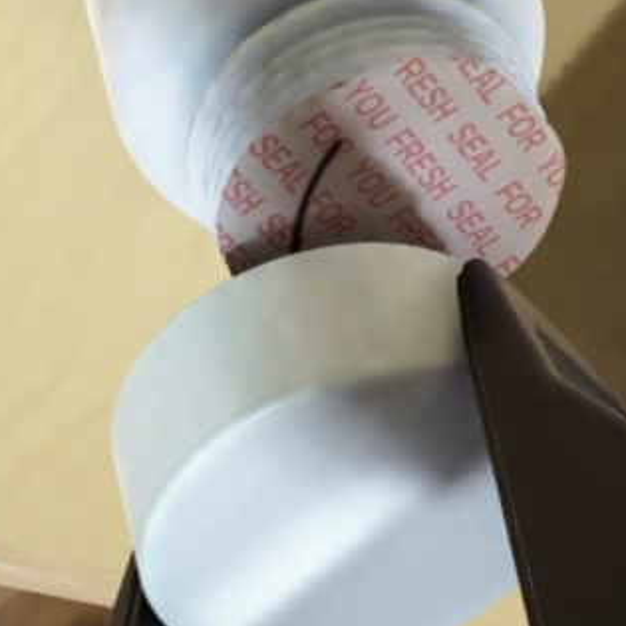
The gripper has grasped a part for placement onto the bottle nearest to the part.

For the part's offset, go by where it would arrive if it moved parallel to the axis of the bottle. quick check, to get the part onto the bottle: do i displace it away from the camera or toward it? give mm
toward the camera, 14.1 mm
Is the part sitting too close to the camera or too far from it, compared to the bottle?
Too far
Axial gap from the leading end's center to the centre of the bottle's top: 8.1 mm
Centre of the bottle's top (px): [399, 211]
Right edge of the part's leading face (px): [523, 326]
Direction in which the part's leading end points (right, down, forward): [-0.25, -0.61, 0.76]
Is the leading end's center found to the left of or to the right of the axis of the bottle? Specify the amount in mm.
14.2 mm left
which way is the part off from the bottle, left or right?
left
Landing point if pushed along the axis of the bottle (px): [305, 348]
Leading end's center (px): [323, 403]
